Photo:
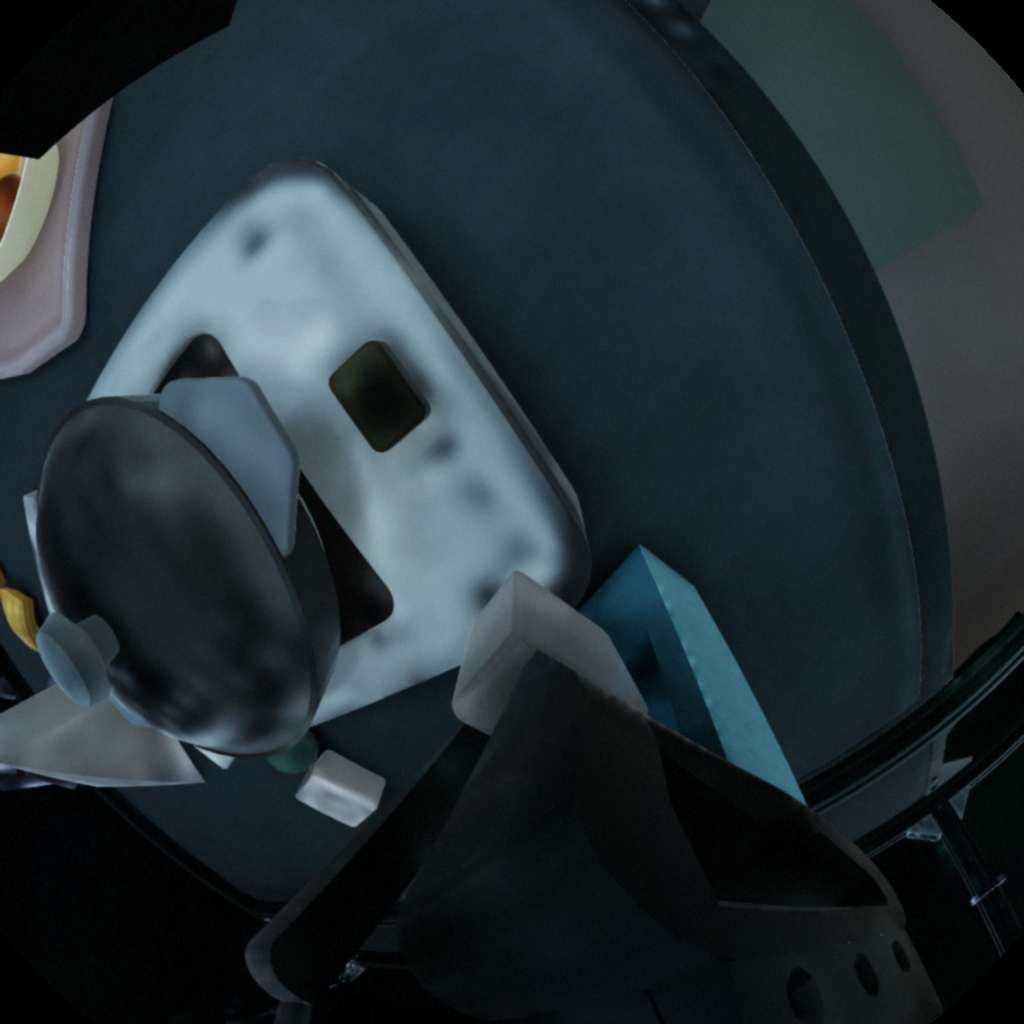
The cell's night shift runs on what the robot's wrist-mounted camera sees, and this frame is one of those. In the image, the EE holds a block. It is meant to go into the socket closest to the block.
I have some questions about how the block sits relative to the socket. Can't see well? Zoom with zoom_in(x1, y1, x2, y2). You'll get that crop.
zoom_in(410, 590, 730, 910)
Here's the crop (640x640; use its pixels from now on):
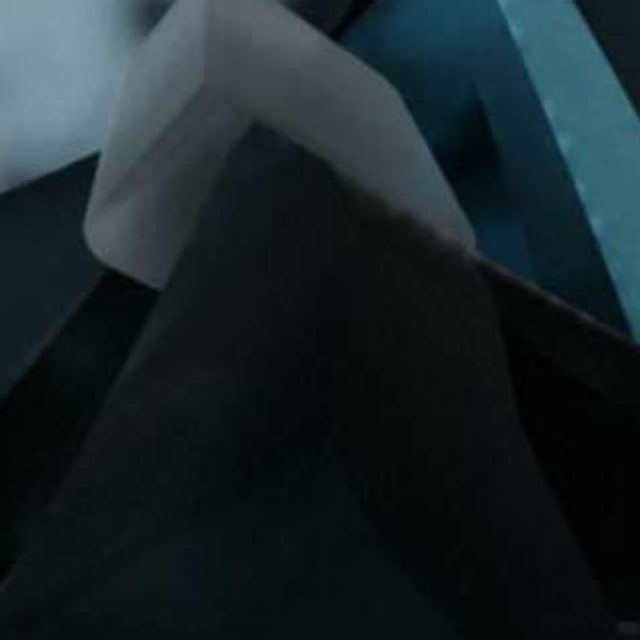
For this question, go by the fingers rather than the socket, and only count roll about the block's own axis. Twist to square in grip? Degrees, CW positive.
+9°
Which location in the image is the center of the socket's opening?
(439, 235)
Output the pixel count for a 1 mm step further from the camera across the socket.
4.2
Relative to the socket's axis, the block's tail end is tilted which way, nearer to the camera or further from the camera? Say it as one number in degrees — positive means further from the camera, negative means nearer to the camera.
-2
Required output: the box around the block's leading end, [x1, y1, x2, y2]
[301, 84, 486, 376]
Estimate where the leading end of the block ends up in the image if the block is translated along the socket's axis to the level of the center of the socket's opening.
(426, 243)
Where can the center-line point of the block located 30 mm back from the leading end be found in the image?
(190, 104)
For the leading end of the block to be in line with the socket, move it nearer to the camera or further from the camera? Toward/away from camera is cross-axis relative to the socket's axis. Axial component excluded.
Nearer
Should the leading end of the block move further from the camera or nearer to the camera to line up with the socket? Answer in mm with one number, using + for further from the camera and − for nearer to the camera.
-1.9
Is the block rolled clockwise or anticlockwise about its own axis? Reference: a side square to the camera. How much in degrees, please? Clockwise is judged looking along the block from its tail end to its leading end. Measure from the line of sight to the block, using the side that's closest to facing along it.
Clockwise, 23°
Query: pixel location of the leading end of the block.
(379, 216)
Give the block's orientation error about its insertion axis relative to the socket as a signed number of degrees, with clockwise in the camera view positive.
-10°
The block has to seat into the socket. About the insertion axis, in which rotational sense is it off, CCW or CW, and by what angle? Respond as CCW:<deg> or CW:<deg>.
CCW:10
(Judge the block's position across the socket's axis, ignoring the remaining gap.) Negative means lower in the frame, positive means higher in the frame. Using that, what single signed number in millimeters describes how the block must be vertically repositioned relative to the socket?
+1.7 mm
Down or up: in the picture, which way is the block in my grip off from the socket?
down
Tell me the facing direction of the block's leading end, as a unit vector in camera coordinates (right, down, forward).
[0.80, 0.58, 0.18]
